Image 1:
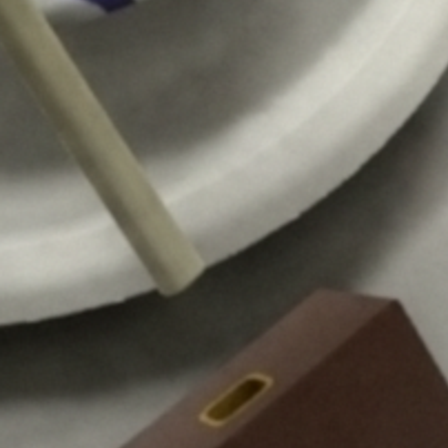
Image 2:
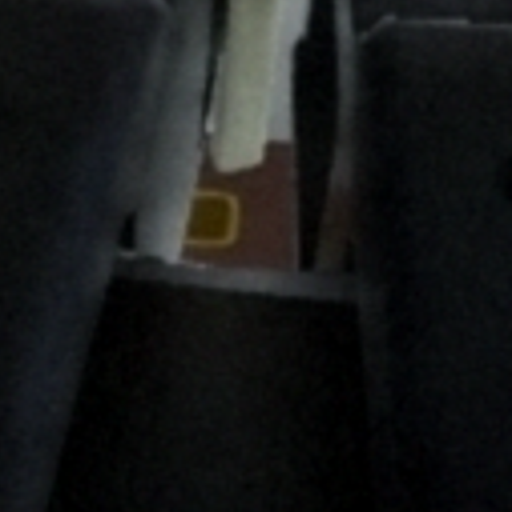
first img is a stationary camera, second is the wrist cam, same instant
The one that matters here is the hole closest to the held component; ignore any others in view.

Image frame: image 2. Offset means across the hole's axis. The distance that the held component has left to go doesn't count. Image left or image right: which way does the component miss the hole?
Image right
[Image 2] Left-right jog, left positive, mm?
3.6 mm
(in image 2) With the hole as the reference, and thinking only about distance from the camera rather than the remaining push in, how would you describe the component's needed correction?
Closer to the camera
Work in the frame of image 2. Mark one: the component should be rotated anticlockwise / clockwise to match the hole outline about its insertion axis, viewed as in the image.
clockwise
